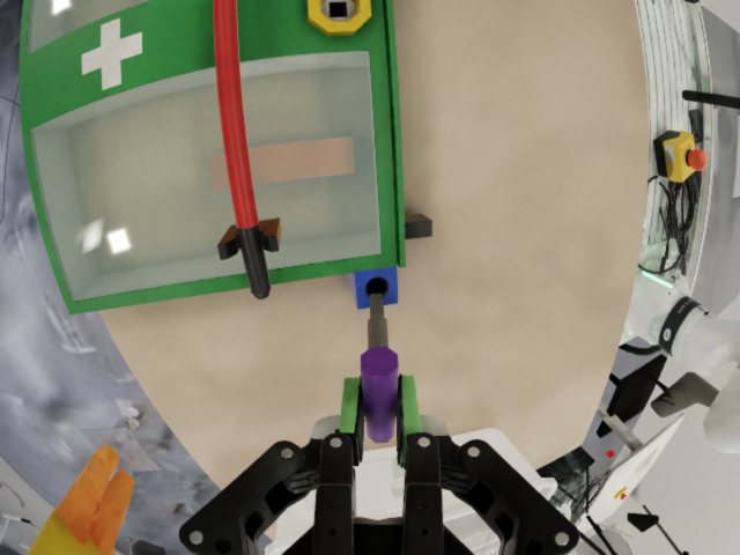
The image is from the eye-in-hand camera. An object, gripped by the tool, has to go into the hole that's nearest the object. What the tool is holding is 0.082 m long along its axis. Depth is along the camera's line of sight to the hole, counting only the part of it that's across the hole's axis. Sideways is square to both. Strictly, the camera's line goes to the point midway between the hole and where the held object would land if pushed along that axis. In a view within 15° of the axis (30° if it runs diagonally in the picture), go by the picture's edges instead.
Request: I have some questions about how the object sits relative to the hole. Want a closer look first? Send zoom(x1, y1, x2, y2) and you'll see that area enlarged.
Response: zoom(310, 240, 430, 360)
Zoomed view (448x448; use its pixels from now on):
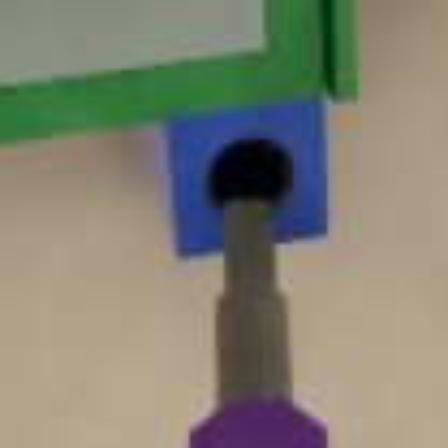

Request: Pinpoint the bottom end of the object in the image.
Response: (248, 211)

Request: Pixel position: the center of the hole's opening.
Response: (250, 179)

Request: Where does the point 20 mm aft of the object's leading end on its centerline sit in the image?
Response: (251, 300)

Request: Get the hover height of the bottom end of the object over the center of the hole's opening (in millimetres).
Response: 11.3

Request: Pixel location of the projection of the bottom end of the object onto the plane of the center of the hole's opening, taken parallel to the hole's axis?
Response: (233, 182)

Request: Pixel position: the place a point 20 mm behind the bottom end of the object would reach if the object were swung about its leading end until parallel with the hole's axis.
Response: (277, 270)

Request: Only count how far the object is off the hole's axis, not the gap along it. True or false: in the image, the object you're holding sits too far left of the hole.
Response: True

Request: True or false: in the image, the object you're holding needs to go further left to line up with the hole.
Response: False

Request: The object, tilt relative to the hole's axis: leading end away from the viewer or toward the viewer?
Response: Toward

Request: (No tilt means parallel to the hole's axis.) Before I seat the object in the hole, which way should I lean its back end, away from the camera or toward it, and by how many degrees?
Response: Toward the camera, by 10 degrees.

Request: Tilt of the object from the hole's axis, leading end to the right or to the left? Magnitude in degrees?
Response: 17 degrees right

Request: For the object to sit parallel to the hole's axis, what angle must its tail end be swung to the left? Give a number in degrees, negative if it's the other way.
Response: -17

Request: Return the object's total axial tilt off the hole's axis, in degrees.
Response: 19
